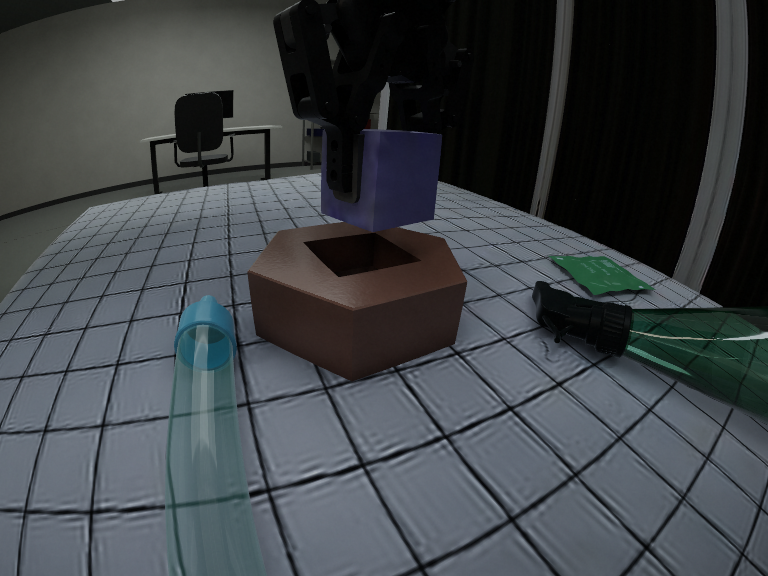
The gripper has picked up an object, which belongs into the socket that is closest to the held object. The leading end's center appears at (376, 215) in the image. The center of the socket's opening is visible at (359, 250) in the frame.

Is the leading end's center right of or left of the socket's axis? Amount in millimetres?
right, 10 mm
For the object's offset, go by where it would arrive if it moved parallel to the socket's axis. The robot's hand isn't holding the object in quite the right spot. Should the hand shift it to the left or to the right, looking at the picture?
It should shift it to the left.
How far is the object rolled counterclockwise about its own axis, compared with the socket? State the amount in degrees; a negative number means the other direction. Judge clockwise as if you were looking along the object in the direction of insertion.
10.1
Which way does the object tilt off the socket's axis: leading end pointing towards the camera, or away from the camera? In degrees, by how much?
towards, 1.5°
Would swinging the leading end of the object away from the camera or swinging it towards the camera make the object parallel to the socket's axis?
away
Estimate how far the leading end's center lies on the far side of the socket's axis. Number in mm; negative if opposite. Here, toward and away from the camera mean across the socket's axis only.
6
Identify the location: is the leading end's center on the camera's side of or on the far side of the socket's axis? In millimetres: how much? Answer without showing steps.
far side, 6 mm
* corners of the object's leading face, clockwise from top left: (320, 213), (379, 203), (434, 219), (372, 232)
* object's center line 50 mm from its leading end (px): (379, 134)
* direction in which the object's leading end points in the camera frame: [-0.04, 0.90, 0.44]
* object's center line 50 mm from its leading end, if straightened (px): (381, 134)
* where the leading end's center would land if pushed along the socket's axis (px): (374, 247)
